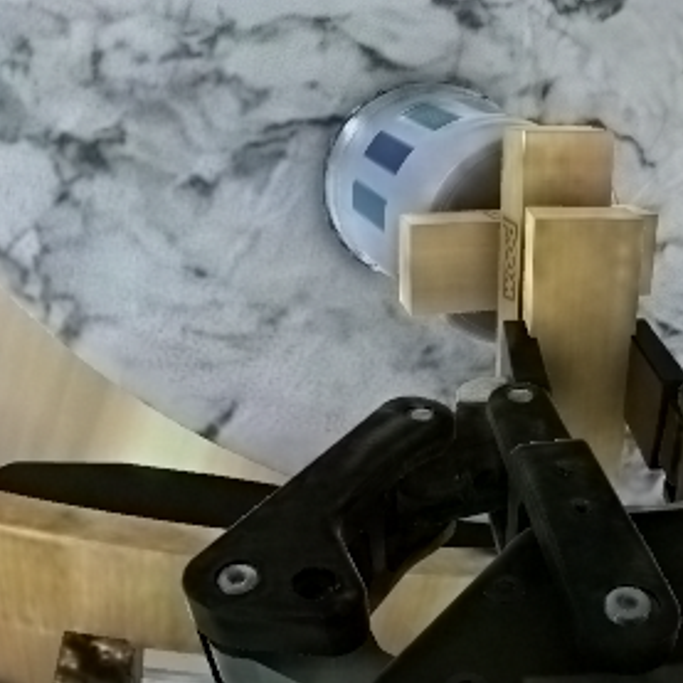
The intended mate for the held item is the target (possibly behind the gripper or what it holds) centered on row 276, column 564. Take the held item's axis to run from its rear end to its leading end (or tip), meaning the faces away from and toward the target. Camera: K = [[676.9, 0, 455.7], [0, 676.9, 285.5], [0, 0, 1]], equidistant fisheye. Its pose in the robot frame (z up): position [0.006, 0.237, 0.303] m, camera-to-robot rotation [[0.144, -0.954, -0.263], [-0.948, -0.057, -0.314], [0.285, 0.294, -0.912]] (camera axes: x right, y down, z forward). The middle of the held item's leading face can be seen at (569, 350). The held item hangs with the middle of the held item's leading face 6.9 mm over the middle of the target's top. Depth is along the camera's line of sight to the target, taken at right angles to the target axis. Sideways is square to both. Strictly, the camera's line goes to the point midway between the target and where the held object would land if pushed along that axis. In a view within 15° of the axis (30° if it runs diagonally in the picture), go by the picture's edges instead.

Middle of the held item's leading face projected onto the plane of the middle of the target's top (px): (558, 341)

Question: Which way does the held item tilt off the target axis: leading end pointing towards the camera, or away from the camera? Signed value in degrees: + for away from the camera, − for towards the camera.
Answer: 12
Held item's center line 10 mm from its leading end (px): (577, 366)
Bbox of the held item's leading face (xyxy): [515, 206, 627, 476]
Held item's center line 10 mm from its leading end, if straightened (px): (587, 366)

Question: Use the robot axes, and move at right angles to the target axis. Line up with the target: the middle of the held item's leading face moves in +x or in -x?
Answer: +x

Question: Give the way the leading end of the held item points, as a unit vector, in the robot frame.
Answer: [0.02, -0.26, -0.97]

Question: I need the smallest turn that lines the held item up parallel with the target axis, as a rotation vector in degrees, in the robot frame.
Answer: [15, 1, 0]

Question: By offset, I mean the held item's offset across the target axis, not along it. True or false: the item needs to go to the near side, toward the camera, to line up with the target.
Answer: True

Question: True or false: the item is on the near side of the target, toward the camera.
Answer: False

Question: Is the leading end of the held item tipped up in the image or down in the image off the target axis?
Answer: Up

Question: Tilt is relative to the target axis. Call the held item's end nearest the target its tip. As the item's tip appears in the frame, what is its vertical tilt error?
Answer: Tip tilted up

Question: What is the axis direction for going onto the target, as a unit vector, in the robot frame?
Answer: [0.00, 0.00, -1.00]
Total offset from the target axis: 17.8 mm
